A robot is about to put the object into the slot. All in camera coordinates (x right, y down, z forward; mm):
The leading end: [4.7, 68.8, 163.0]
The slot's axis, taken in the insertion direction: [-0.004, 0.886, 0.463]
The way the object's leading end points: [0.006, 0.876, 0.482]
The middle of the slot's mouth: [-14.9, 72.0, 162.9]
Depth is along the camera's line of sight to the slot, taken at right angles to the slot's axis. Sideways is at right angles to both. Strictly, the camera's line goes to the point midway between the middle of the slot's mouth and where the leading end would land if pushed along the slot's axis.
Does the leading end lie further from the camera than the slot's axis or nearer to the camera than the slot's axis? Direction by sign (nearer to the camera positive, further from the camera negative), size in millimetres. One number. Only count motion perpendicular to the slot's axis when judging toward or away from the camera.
-0.7
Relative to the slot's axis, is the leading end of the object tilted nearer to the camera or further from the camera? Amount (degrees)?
1° further
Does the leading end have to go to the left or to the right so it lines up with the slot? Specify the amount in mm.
19.6 mm left
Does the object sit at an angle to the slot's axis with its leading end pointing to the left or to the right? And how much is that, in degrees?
1° right
